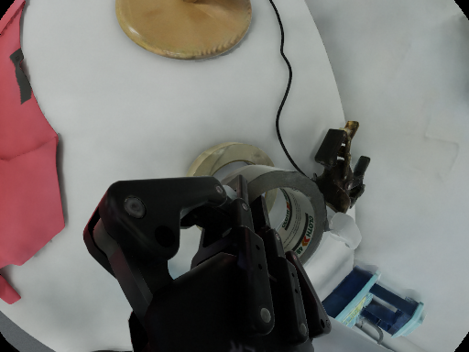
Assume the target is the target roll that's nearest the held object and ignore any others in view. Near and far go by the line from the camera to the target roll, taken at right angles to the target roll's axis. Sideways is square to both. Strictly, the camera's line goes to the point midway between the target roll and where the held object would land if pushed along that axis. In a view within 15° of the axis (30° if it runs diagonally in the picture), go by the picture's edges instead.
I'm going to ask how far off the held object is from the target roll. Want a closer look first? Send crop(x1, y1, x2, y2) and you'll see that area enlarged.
crop(120, 110, 340, 330)
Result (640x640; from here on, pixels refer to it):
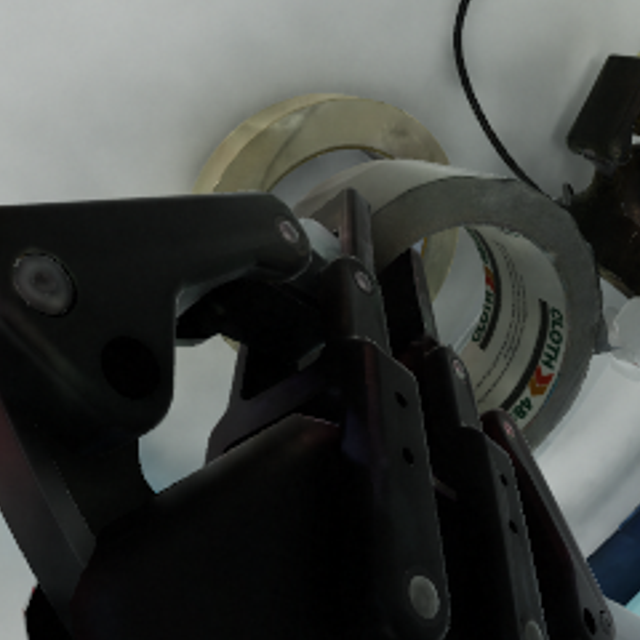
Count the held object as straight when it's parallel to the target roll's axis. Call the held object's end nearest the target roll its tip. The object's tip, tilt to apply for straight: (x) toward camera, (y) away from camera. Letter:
x
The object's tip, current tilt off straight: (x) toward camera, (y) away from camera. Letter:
y
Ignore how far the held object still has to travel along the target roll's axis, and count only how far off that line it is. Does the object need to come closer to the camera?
Yes.
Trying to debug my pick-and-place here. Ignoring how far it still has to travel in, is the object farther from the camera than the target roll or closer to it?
Farther
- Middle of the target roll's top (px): [342, 247]
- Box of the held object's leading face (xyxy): [248, 159, 511, 429]
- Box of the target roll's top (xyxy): [195, 97, 459, 376]
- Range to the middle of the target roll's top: 22.2 cm
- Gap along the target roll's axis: 34 mm
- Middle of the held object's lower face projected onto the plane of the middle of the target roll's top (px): [347, 271]
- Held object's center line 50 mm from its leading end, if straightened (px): [482, 372]
